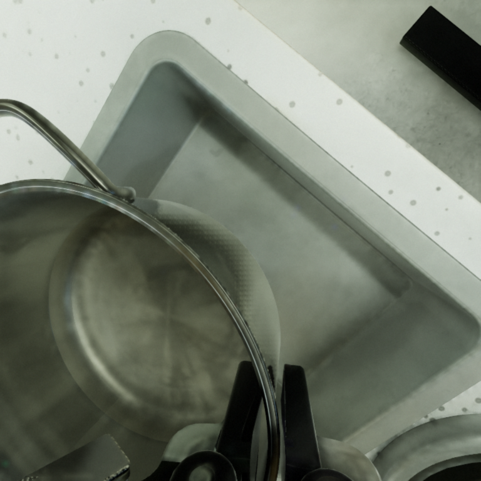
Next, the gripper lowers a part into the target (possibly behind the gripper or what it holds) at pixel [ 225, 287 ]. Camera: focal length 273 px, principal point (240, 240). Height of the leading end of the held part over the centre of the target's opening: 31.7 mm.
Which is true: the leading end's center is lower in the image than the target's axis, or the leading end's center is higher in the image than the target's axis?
Lower
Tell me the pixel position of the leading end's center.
(167, 314)
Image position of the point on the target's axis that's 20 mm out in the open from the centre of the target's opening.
(214, 300)
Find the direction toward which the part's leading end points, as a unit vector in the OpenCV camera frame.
[0.26, -0.16, 0.95]
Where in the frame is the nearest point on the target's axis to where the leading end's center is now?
(206, 309)
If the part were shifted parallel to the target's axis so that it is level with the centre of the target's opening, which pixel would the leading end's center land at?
(193, 292)
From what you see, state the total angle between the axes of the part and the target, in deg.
2
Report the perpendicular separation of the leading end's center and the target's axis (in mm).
21.8
